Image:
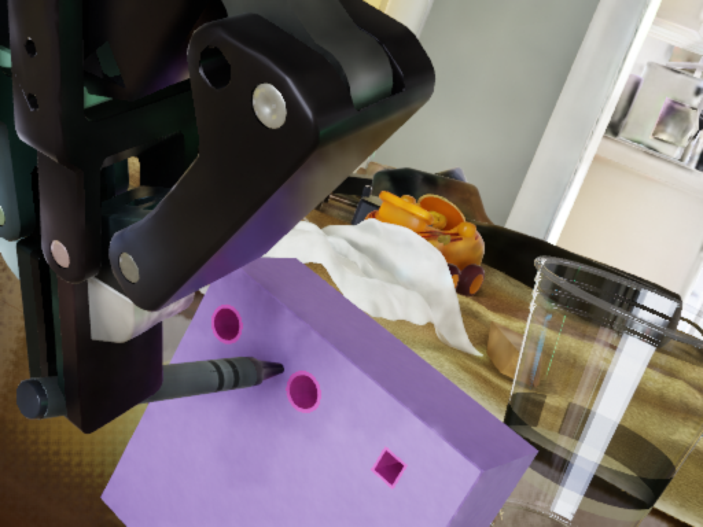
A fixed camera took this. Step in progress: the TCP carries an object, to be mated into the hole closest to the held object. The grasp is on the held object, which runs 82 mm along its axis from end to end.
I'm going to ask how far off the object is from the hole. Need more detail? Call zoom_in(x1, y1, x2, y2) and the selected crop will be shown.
zoom_in(220, 290, 370, 440)
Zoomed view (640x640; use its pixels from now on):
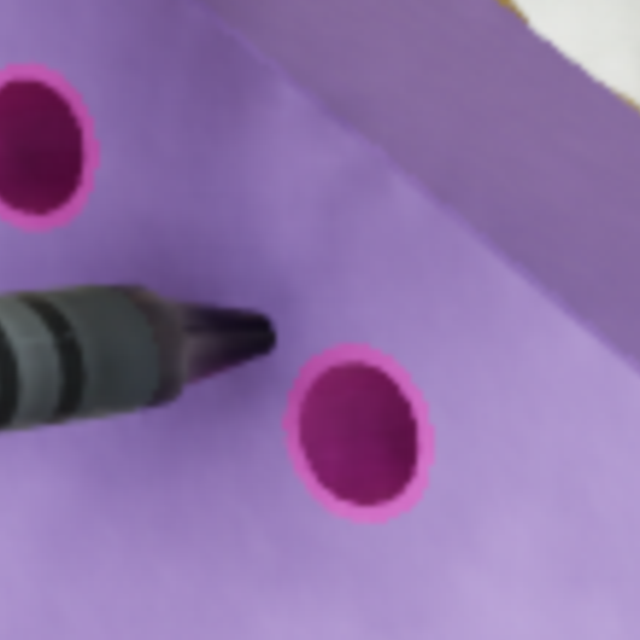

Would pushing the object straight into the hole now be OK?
Not yet. Move the object 0.0070 m toward the bottom of the picture and 0.0059 m to the near side. Then guide it straight in.
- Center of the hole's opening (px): (358, 435)
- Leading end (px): (263, 332)
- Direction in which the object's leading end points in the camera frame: [0.55, 0.00, 0.83]
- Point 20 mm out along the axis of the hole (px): (154, 467)
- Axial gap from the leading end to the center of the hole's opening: 0.0002 m
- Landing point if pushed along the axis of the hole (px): (265, 332)
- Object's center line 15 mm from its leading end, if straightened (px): (110, 350)
